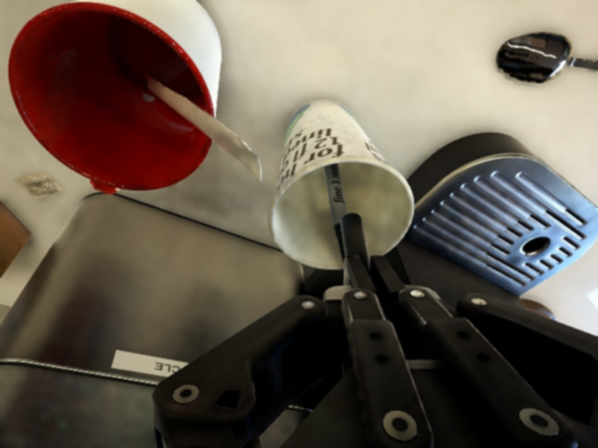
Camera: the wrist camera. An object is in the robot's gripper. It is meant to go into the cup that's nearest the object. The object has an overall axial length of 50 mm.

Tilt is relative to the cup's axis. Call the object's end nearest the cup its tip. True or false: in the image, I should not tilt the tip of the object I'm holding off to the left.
False
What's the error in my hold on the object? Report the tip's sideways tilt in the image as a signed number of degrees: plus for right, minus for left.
3.3°
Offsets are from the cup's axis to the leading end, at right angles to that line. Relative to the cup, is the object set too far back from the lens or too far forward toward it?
Too far forward toward the lens, 12 mm.
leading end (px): [351, 221]
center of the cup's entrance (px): [341, 221]
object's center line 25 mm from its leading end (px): [357, 254]
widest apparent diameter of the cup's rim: 138 px
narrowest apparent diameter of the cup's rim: 102 px
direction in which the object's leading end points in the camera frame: [-0.01, -0.67, 0.74]
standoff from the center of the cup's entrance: 15 mm
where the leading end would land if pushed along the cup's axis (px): [346, 204]
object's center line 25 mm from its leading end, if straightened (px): [359, 253]
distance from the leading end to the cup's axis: 13 mm
